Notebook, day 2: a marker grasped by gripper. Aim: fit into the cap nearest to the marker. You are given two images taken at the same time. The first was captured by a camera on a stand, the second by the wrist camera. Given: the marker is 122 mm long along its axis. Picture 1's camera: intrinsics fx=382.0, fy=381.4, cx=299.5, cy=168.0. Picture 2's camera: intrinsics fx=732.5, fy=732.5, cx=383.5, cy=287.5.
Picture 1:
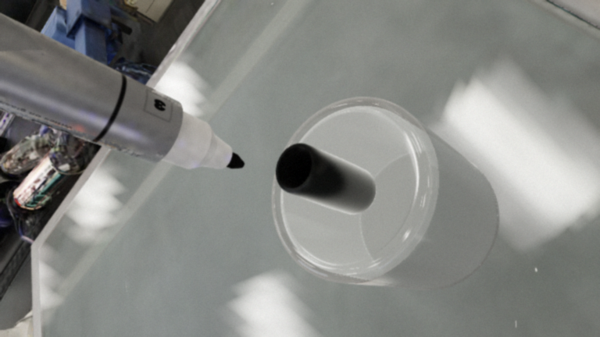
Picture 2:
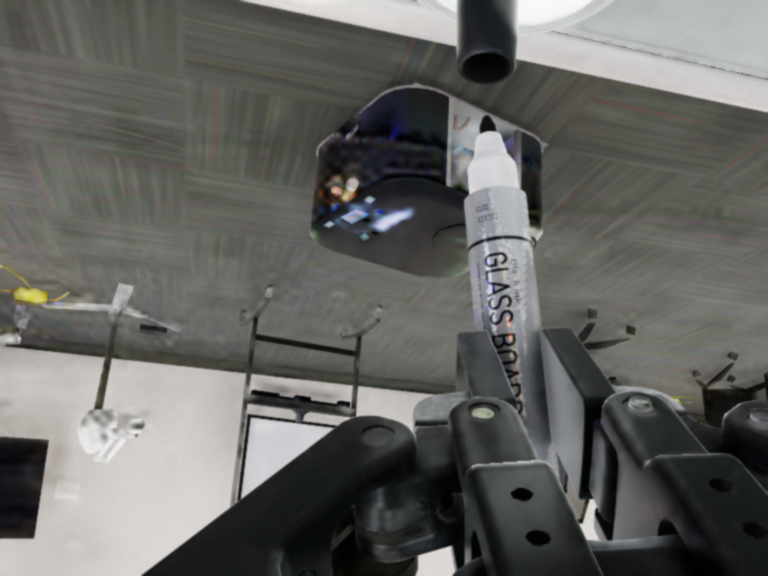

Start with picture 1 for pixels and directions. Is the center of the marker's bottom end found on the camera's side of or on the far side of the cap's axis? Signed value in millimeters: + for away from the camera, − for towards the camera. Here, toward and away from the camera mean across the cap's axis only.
+1.1
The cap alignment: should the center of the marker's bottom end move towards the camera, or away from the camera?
towards
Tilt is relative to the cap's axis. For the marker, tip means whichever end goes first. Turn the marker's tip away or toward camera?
away
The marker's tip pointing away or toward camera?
toward
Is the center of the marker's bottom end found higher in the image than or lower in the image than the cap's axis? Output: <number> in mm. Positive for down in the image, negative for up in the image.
+4.6
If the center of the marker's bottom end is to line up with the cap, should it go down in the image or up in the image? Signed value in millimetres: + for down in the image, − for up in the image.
-4.6
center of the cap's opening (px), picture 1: [294, 167]
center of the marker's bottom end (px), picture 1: [243, 165]
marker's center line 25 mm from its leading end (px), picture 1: [160, 130]
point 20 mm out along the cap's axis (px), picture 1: [247, 148]
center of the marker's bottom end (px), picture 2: [486, 116]
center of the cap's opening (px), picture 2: [486, 67]
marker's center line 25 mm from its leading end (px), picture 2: [495, 202]
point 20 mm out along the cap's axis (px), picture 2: [485, 130]
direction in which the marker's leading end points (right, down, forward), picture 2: [-0.05, -0.95, 0.32]
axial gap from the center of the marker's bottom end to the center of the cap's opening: 18.6 mm
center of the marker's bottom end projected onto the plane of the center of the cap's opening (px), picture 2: [487, 57]
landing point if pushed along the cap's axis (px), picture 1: [286, 180]
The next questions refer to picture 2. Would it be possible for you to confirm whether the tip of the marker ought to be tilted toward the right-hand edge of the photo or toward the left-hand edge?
It ought to be tilted toward the right-hand edge.
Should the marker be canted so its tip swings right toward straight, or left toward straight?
Right
